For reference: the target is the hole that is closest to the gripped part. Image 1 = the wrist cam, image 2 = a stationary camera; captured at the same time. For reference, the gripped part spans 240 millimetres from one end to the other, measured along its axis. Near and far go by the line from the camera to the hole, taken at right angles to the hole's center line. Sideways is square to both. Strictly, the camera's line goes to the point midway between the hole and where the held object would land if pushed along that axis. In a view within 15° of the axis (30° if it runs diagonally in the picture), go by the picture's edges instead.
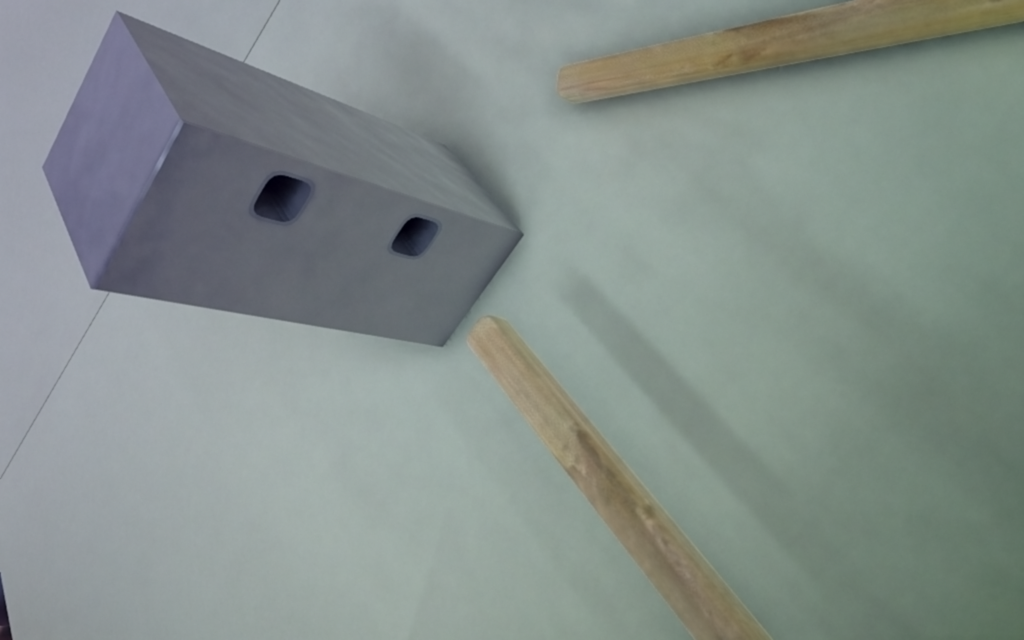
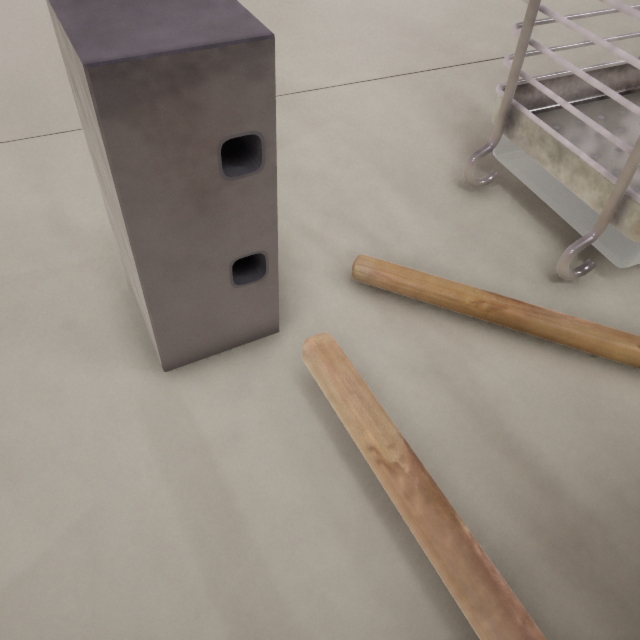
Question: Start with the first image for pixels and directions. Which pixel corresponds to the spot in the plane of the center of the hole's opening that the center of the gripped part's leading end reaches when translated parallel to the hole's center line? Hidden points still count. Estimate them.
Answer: (405, 224)
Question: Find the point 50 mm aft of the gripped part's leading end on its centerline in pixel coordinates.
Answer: (652, 538)
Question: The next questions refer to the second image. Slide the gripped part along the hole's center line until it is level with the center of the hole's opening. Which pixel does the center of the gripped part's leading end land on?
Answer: (256, 254)
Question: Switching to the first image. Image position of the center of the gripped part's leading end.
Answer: (483, 327)
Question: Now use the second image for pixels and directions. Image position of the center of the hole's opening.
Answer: (249, 269)
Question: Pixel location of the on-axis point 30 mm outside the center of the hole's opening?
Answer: (301, 351)
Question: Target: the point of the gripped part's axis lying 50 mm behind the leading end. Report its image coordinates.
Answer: (451, 548)
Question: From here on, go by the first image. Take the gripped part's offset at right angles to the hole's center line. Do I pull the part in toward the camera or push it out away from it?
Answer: Push it out away from the camera, 5 mm.
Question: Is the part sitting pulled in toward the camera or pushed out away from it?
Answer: Pulled in toward the camera, 5 mm.
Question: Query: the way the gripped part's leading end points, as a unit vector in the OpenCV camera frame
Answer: [-0.53, -0.64, 0.56]
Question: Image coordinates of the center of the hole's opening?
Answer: (415, 237)
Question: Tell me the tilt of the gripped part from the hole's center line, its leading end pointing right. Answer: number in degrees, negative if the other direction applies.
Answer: -1
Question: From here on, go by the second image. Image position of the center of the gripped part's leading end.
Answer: (313, 342)
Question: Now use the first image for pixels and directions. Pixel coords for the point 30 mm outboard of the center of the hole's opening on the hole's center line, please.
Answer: (487, 331)
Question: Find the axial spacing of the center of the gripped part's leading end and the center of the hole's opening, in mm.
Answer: 32 mm
